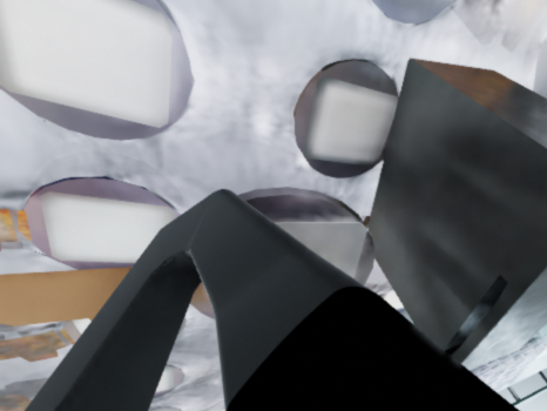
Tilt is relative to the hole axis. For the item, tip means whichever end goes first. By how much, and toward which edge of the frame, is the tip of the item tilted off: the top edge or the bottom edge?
4° toward the bottom edge
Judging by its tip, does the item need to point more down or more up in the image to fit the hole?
up
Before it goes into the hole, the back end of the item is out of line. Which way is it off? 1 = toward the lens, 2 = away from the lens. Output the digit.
2
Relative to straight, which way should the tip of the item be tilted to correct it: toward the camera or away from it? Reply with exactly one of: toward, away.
away
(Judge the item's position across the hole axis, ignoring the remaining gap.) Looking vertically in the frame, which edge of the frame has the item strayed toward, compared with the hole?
The top edge
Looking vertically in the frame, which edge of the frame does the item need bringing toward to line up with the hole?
The bottom edge
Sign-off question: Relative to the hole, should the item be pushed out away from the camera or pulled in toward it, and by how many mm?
Out away from the camera, 10.9 mm
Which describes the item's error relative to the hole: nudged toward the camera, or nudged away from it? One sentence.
It's nudged toward the camera.
